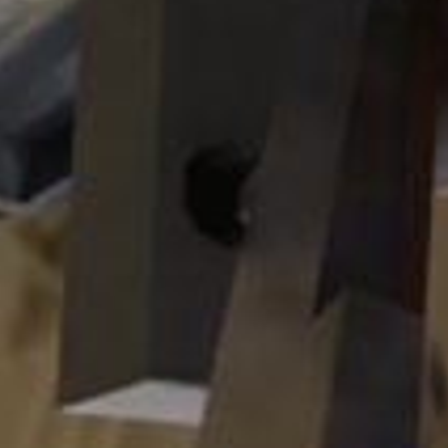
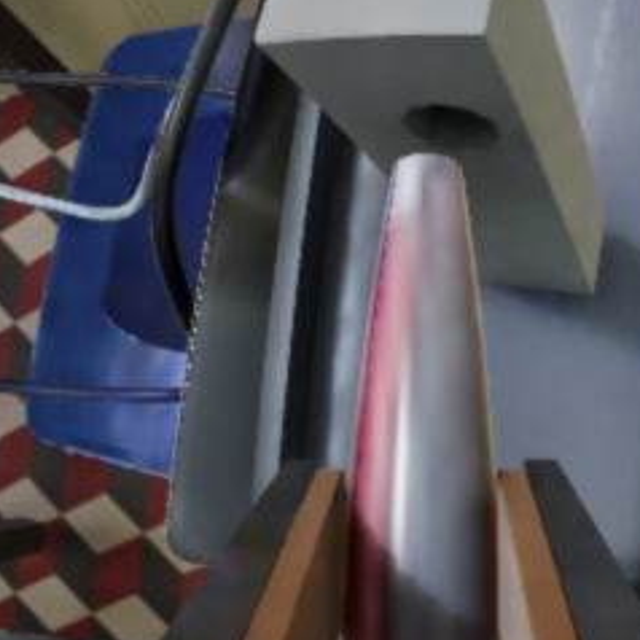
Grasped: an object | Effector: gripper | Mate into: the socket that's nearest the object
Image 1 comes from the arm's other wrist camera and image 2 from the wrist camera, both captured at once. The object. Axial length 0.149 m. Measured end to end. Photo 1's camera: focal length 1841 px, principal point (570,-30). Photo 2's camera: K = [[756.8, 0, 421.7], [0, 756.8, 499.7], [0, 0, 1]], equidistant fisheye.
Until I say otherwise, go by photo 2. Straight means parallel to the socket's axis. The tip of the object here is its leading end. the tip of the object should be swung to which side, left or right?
right
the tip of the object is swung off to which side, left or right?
left
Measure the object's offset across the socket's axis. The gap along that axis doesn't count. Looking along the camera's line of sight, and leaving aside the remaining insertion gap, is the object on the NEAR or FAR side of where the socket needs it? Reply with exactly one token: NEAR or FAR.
NEAR
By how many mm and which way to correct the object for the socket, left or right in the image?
1.8 mm right
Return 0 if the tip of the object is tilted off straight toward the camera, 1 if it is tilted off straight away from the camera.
1
